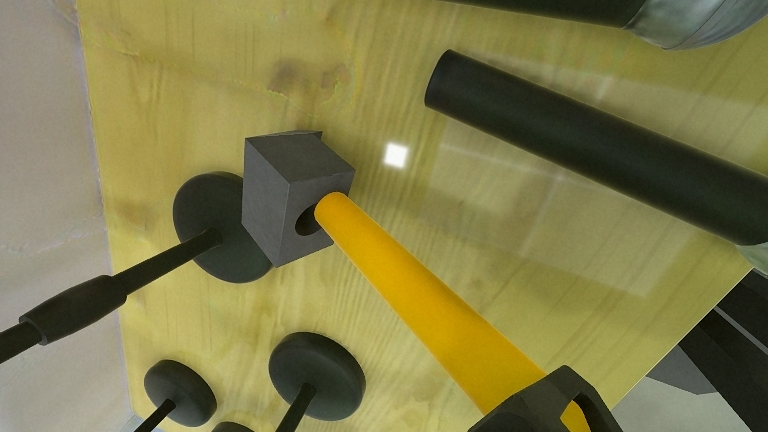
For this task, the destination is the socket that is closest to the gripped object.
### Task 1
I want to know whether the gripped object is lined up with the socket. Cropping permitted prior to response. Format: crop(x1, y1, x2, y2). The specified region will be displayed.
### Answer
crop(290, 160, 470, 340)
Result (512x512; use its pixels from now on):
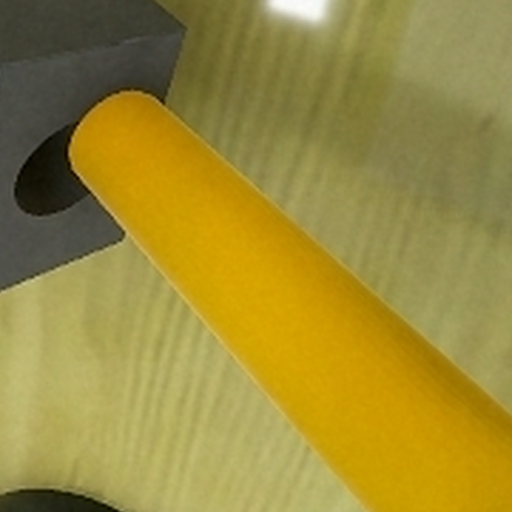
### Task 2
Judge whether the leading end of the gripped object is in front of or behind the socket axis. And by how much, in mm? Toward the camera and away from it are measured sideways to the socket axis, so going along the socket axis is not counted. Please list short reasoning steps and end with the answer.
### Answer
Leading end at (110, 130), socket at (68, 168)
Gap along the axis ≈ 0.8 mm
Pushed straight in, it lands at (108, 128)
Its miss has a component of 2.0 px toward the viewer
Scale that way ≈ 2.52 px/mm
Offset = 2.0 / 2.52 = 0.8 mm
Answer: in front, 0.8 mm
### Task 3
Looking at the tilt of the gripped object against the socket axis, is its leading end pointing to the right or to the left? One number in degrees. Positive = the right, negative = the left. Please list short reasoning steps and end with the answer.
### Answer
Leading end at (110, 130)
50 mm back along its center line: (255, 277)
If it were straight, that would be at (258, 275)
The difference has a component of 3.3 px to the left
At about 5.0 px/mm, that's 3.3 / 5.0 = 0.7 mm
Its tail end leans asin(0.7 / 50) = 1° that way, so its leading end points to the right
Answer: 1
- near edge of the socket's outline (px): (41, 143)
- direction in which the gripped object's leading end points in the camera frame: [-0.67, -0.61, 0.43]
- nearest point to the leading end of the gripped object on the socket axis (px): (70, 170)
